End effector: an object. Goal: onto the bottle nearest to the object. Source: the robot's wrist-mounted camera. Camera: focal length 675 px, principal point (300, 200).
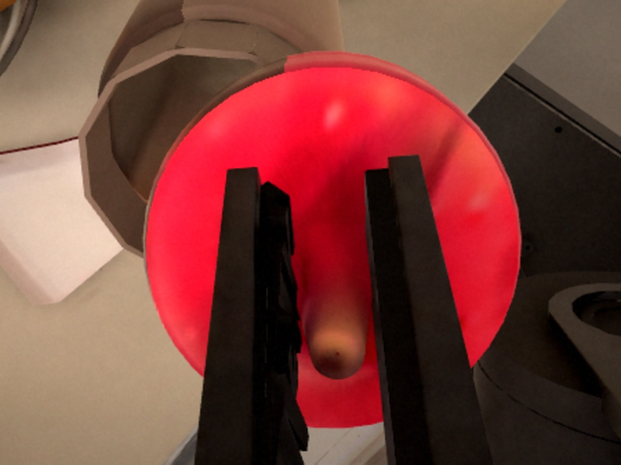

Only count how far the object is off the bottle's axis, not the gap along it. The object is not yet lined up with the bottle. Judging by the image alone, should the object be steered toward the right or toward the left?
Toward the left

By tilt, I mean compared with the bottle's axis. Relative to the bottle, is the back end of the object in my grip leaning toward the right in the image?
No

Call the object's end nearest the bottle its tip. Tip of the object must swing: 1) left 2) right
1

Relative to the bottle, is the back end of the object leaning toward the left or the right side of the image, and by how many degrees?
Toward the left side, 3.6 degrees

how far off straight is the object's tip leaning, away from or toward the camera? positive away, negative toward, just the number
+20.7°

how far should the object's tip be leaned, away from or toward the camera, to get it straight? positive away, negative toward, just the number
-20.7°
